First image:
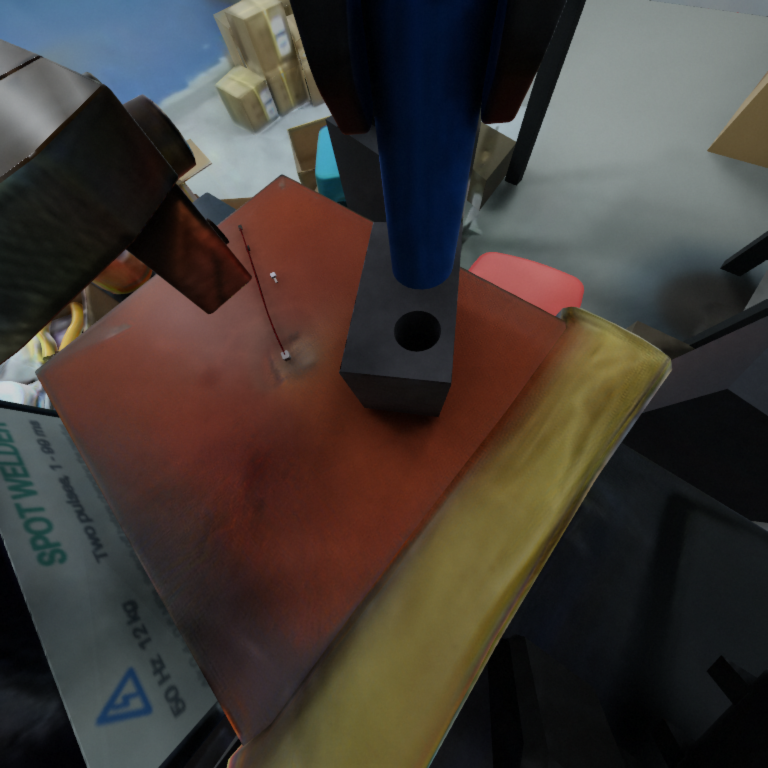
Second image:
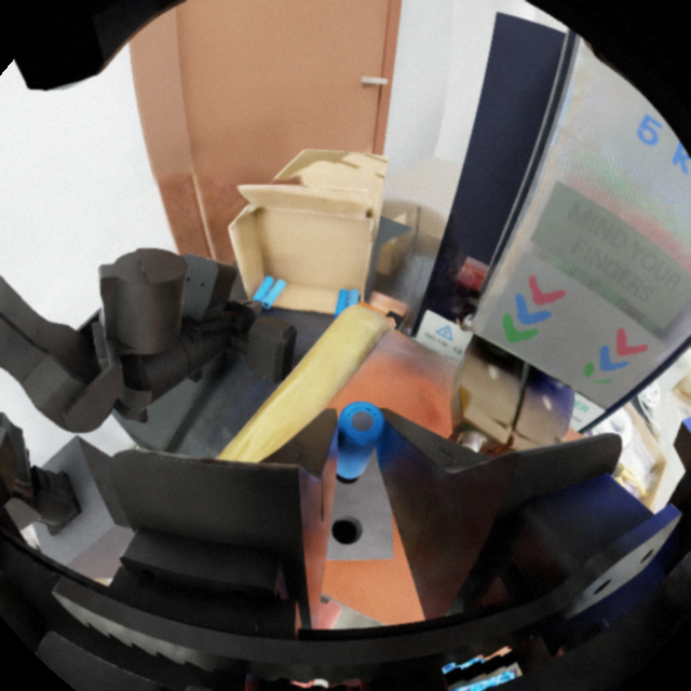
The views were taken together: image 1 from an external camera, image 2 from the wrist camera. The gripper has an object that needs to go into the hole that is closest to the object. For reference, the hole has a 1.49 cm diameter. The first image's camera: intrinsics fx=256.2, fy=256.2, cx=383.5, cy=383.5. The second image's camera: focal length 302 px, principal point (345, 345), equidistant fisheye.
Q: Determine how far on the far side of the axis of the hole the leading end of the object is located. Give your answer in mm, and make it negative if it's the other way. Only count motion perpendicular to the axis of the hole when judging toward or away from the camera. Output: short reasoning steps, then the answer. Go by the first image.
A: The first image: leading end at (422, 267), hole at (417, 330)
The second image: leading end at (349, 464), hole at (347, 470)
Let g be the gap along the axis, d the offset away from the first image's camera, and s the offset to the right in the first image
s ≈ 0.9 mm
In the first image it looks 14.6 mm out along the axis: 0.52 g + 0.85 d - 0.01 s = 14.6
In the second image it looks 2.9 mm out along the axis: 0.25 g - 0.91 d - 0.33 s = 2.9
Solving: g = 23.4 mm, d = 2.9 mm
Answer: 2.9
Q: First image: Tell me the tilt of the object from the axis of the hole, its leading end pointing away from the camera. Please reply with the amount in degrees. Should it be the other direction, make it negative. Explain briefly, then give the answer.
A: If it were straight, the object would be seen about 44° from end-on
It's seen about 44° from end-on
Its tail end leans 44 - 44 = 0°
Answer: 0
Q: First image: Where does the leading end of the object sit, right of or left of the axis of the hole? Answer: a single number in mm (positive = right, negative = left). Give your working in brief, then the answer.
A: Leading end at (422, 267), hole at (417, 330)
Gap along the axis ≈ 23.3 mm
Pushed straight in, it lands at (420, 323)
Its miss has a component of 2.9 px right
Scale that way ≈ 3.14 px/mm
Offset = 2.9 / 3.14 = 0.9 mm
Answer: 0.9
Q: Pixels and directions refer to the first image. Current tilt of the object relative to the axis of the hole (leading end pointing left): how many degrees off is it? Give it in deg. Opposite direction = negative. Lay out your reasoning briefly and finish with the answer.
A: Leading end at (422, 267)
30 mm back along its center line: (426, 89)
If it were straight, that would be at (428, 88)
The difference has a component of 1.2 px left
At about 7.96 px/mm, that's 1.2 / 7.96 = 0.2 mm
Its tail end leans asin(0.2 / 30) = 0° that way
Answer: 0
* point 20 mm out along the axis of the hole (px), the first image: (417, 287)
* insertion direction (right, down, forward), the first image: [0.11, 0.34, 0.93]
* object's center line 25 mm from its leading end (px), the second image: (354, 446)
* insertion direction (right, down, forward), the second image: [-0.06, 0.61, 0.79]
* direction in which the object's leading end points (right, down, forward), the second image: [-0.06, 0.61, 0.79]
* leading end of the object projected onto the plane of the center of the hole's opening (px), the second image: (346, 475)
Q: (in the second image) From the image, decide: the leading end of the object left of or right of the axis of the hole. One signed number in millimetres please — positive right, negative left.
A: -0.7
